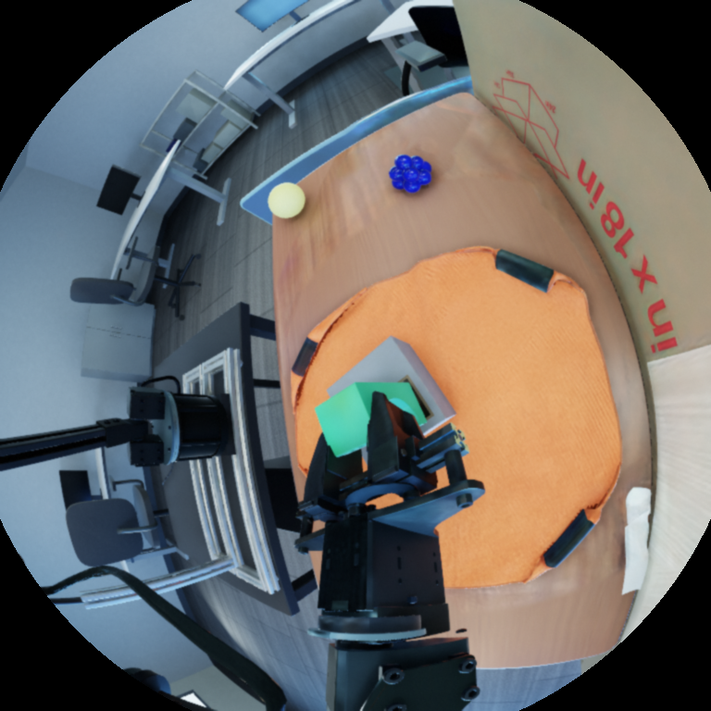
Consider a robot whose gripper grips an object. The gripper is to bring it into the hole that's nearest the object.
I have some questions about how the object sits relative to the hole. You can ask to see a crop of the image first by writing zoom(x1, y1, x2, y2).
zoom(320, 330, 450, 460)
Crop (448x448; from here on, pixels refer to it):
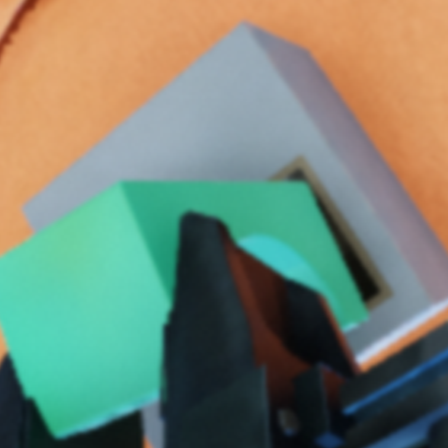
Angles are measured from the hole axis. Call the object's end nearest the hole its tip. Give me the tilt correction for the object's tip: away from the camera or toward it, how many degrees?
Away from the camera, 5°
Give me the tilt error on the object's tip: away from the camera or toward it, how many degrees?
Toward the camera, 5°
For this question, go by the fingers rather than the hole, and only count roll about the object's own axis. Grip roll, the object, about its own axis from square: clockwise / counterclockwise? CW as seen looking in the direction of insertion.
clockwise
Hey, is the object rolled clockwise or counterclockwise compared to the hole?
clockwise
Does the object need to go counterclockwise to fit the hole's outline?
Yes
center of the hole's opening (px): x=278, y=272
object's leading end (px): x=275, y=282
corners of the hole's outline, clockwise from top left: x=184, y=253, x=299, y=166, x=381, y=292, x=256, y=374
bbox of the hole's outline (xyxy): [184, 166, 381, 374]
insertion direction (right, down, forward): [0.52, 0.12, 0.84]
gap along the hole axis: 3.9 mm
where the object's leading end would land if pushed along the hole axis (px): x=282, y=281
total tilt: 5°
